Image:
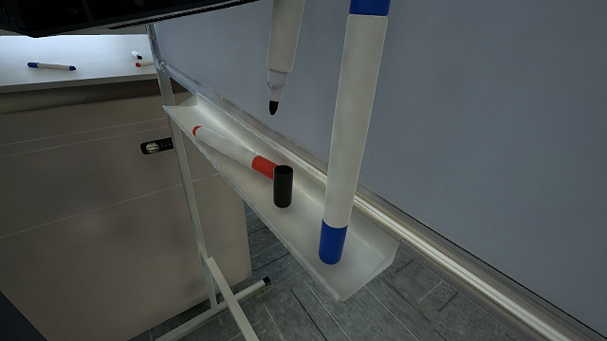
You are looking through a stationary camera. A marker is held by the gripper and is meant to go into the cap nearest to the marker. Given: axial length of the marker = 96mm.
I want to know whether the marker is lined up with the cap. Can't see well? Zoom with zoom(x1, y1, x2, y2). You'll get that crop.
zoom(190, 30, 370, 210)
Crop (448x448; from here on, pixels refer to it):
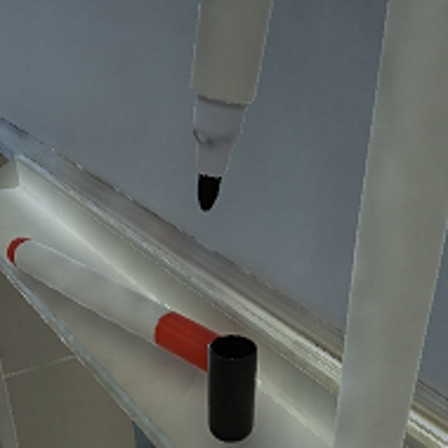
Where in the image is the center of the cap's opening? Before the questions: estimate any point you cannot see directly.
(232, 347)
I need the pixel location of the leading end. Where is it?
(205, 210)
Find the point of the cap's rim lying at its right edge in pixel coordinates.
(253, 346)
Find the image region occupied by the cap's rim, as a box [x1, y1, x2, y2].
[211, 336, 253, 358]
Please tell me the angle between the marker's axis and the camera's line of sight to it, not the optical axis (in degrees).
70
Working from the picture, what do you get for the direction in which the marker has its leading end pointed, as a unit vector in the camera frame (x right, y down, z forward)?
[-0.20, 0.84, 0.51]
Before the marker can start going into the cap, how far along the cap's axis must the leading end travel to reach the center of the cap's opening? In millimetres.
31.6 mm
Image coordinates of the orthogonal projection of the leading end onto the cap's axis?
(232, 202)
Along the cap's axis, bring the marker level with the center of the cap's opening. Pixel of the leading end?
(209, 358)
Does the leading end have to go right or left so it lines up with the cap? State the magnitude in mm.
5.0 mm right
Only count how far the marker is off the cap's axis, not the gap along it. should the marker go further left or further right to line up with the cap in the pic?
further right
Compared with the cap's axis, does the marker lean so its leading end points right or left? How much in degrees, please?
10° left
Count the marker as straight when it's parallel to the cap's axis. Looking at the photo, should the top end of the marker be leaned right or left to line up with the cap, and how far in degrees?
Left, 10°
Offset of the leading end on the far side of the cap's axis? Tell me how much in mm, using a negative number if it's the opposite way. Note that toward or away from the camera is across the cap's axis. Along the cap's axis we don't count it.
-4.4
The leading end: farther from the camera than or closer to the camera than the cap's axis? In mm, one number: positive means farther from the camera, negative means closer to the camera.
-4.4
